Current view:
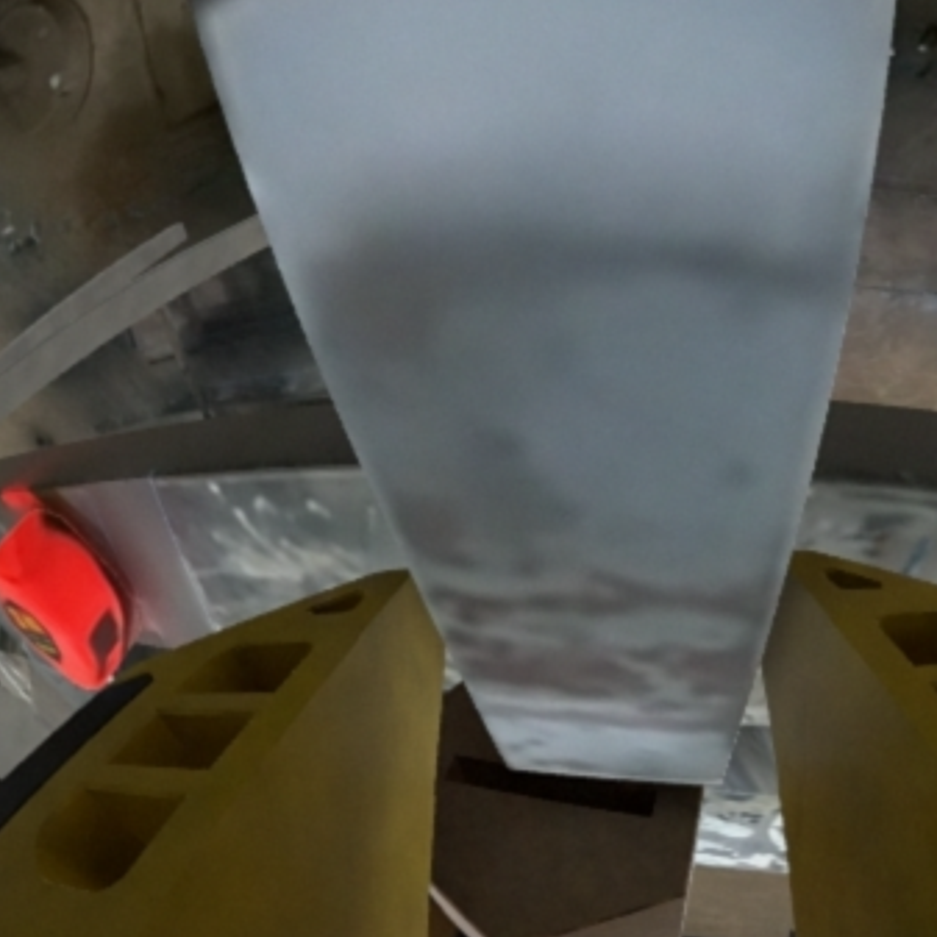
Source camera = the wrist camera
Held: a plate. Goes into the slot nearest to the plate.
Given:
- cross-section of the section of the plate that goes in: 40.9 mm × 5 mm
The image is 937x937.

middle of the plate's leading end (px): x=614, y=767
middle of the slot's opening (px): x=548, y=785
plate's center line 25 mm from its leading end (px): x=608, y=710
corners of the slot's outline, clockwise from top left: x=454, y=754, x=657, y=789, x=651, y=817, x=444, y=779
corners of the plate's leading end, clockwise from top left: x=512, y=747, x=722, y=762, x=721, y=786, x=508, y=770
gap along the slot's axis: 0.47 cm
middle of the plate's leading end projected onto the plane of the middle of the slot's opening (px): x=616, y=779
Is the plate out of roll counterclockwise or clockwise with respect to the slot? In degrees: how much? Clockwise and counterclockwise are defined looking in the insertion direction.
counterclockwise, 5.9°
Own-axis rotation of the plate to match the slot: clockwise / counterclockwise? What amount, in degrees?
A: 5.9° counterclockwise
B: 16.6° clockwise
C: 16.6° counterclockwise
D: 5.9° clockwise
D
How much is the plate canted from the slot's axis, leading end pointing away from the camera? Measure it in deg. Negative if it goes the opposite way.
9.6
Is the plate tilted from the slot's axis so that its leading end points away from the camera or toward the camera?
away
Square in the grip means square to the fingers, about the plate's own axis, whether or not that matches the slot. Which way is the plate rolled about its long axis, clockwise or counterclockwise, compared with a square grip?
clockwise
